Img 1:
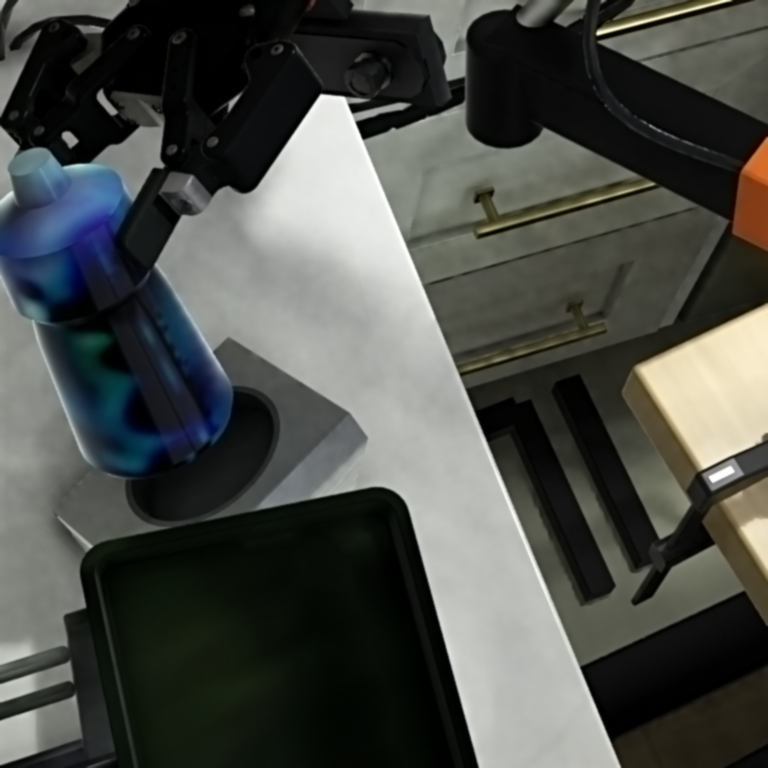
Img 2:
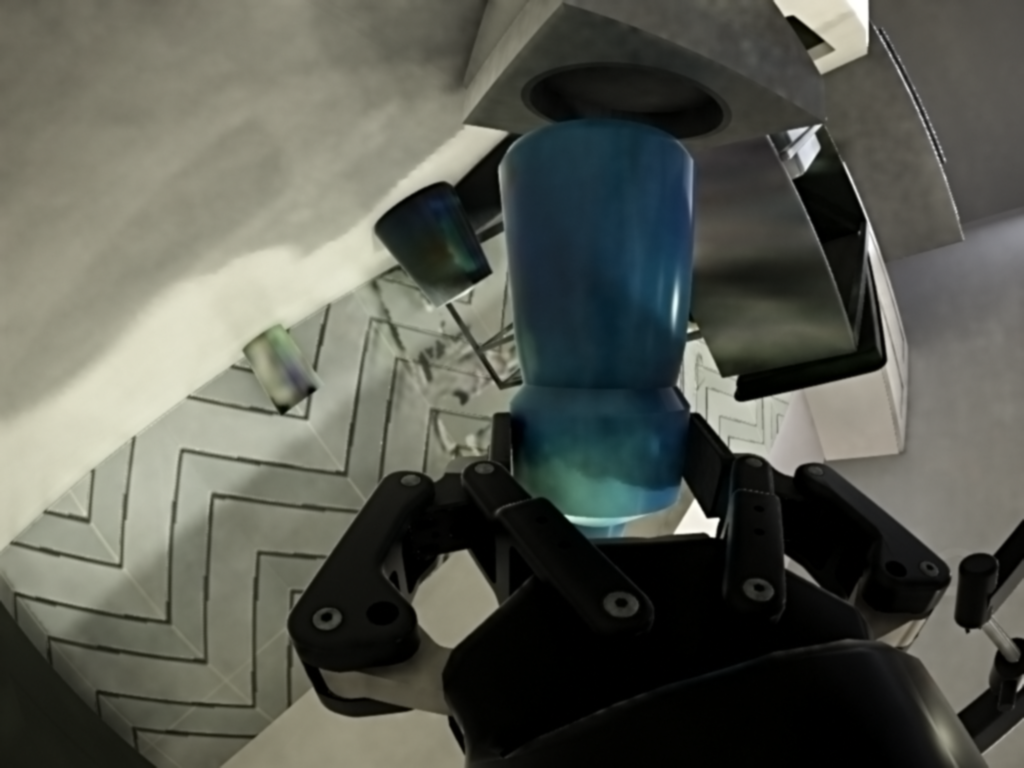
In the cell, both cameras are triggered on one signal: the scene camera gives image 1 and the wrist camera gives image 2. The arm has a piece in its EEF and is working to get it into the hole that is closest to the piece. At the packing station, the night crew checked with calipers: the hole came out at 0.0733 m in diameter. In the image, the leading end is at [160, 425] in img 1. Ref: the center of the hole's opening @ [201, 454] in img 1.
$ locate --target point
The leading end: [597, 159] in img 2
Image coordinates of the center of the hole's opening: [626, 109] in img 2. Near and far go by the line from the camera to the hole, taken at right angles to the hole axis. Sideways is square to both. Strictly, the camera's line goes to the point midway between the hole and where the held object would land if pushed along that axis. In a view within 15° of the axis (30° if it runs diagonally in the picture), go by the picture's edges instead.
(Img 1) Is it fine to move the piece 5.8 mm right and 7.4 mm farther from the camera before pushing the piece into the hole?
Not yet. That move goes the wrong way. Tilt the piece's tail end 10° left, pivoting on its leading end. Move the piece 5.8 mm right and 7.4 mm closer to the camera. Then guide it straight in.
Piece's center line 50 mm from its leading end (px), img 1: [118, 341]
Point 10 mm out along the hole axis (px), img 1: [190, 441]
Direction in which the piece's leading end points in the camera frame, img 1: [0.28, 0.73, 0.63]
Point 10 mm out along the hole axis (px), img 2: [624, 132]
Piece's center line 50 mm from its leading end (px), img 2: [600, 290]
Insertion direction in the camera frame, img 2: [0.10, -0.97, -0.22]
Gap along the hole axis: 21.9 mm
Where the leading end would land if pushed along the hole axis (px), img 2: [601, 106]
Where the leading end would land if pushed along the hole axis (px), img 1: [185, 455]

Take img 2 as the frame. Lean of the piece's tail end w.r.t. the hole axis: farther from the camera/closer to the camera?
Closer

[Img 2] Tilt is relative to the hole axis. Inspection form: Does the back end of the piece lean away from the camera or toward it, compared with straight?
The back end leans 8° toward the camera.
